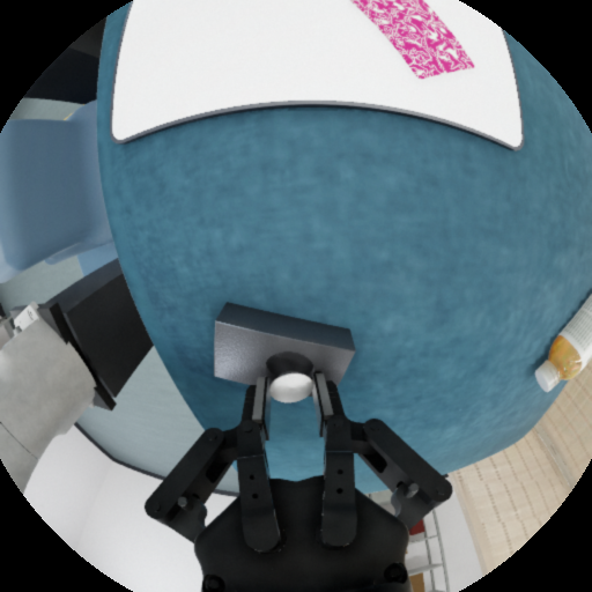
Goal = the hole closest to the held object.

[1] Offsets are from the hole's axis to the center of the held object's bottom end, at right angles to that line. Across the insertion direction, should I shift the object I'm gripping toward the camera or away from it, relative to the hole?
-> I should shift it toward the camera.
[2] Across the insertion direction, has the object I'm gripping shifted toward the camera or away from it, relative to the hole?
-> It has shifted away from the camera.
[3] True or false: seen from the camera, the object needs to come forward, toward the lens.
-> True
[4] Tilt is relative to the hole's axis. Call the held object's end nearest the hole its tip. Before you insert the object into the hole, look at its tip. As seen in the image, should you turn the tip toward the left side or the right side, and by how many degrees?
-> The right side, 11.0 degrees
